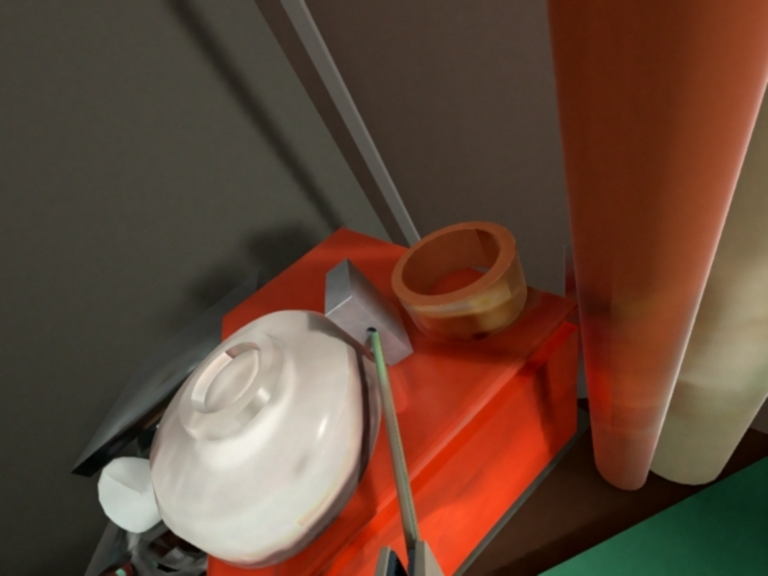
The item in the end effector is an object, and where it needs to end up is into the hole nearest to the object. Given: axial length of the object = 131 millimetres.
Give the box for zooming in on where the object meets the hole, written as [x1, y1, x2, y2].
[310, 290, 410, 390]
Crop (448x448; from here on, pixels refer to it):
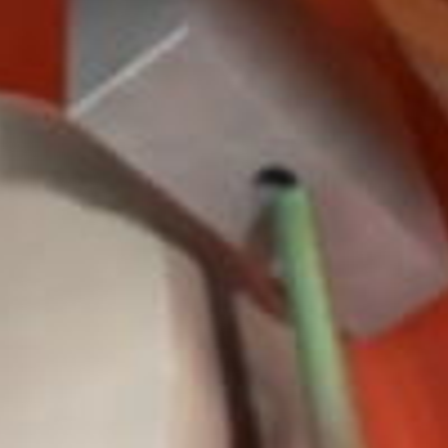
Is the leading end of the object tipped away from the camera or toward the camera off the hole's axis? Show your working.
If it were straight, the object would be seen about 45° from end-on
It's seen about 58° from end-on
Its back end leans 58 - 45 = 13° away from the camera, so its leading end points toward the camera
Answer: toward
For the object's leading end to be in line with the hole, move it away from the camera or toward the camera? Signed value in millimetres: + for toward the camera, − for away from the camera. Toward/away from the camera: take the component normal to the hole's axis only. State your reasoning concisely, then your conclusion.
Leading end at (293, 200), hole at (272, 184)
Gap along the axis ≈ 2.0 mm
Pushed straight in, it lands at (291, 191)
Its miss has a component of 10.0 px away from the camera
Scale that way ≈ 4.55 px/mm
Offset = 10.0 / 4.55 = 2.2 mm
Answer: 2.2
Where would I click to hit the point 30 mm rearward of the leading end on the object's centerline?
(326, 381)
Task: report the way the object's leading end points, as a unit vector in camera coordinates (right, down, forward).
[-0.18, -0.72, 0.67]
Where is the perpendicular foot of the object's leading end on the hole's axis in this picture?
(274, 193)
